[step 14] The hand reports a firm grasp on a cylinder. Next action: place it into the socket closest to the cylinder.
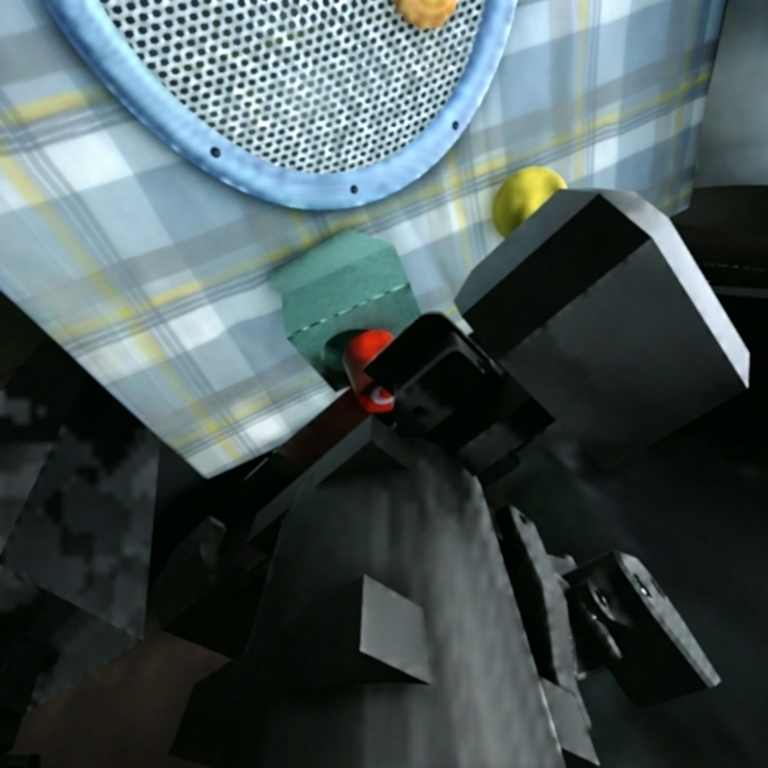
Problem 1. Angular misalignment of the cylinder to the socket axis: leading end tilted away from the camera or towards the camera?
away

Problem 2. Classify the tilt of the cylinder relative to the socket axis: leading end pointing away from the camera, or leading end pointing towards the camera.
away

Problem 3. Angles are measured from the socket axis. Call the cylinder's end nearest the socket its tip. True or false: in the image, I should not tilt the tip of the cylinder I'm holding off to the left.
True
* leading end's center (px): x=369, y=352
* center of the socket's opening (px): x=353, y=351
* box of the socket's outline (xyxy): [321, 328, 383, 371]
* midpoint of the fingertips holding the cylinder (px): x=383, y=366
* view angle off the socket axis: 48°
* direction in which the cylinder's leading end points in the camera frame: [-0.34, -0.72, 0.60]
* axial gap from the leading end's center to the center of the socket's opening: 2 mm
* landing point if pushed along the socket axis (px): x=368, y=349
